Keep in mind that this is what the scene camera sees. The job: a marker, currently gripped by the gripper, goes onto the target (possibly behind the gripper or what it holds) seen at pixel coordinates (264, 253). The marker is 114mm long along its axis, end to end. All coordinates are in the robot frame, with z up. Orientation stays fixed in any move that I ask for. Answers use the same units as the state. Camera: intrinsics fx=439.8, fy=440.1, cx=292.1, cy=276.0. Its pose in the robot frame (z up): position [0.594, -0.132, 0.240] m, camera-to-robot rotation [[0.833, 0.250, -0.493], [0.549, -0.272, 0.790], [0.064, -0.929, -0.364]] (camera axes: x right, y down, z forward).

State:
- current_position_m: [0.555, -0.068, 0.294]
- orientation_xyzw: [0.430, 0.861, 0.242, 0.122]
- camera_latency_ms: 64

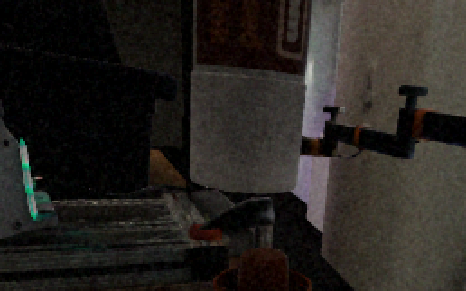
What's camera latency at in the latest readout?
64 ms
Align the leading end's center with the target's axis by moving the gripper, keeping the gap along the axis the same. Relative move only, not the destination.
[0.002, 0.004, 0.000]
